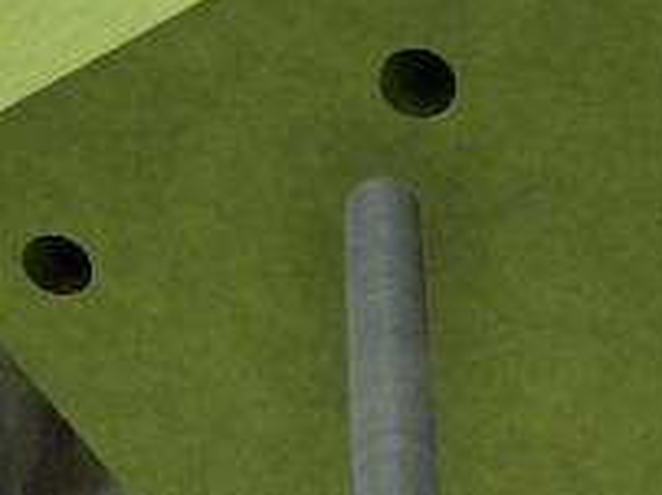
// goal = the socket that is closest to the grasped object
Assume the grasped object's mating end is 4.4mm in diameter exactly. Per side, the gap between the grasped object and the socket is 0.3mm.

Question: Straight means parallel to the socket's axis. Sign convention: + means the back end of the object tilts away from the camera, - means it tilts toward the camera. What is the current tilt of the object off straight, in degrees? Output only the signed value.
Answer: -7
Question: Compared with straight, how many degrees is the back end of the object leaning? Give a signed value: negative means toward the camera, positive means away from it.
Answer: -7°
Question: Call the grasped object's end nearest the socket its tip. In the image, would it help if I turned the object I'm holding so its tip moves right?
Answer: Yes
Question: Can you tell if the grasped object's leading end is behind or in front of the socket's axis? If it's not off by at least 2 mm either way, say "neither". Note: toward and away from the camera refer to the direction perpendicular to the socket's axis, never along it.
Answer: neither
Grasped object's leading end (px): x=381, y=196
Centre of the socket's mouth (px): x=417, y=83
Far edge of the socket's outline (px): x=406, y=115
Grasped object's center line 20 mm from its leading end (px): x=389, y=386
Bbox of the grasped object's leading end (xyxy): [346, 165, 416, 226]
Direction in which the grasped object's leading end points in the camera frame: [-0.05, -0.53, 0.85]
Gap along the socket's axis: 12.6 mm
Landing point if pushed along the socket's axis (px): x=417, y=89
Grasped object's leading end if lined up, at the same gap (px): x=381, y=190
